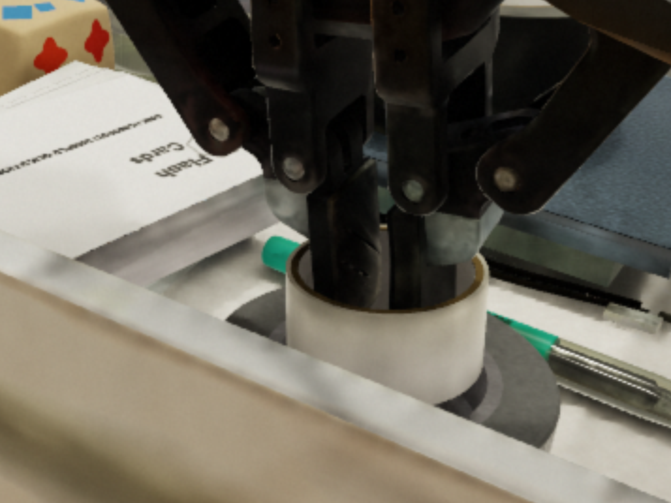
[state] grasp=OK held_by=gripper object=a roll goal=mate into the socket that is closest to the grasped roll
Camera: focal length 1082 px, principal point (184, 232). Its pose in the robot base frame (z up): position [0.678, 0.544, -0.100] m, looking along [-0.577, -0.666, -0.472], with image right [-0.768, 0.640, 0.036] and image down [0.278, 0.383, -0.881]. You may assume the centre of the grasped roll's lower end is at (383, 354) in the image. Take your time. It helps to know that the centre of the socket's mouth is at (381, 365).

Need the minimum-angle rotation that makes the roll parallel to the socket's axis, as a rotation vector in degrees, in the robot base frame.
[-6, -2, 0]
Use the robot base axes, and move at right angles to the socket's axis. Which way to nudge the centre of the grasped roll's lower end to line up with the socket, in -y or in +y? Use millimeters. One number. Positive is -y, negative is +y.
0
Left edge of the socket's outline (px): (278, 348)
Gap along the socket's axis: 3 mm
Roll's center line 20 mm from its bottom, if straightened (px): (394, 280)
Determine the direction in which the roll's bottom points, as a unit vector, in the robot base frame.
[-0.04, 0.10, -0.99]
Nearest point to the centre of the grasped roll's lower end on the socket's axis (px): (382, 355)
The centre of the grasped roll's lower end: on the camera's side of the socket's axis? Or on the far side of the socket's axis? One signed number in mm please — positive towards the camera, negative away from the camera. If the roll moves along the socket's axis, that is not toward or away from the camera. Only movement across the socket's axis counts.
-1
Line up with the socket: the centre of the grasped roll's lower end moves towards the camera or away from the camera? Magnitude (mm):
Towards, 1 mm
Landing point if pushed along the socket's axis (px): (382, 363)
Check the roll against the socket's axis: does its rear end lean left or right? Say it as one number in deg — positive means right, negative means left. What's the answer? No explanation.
-6
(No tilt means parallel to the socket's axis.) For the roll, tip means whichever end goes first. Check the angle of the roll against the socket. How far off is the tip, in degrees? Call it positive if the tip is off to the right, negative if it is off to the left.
+6°
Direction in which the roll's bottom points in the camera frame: [0.05, 0.90, 0.43]
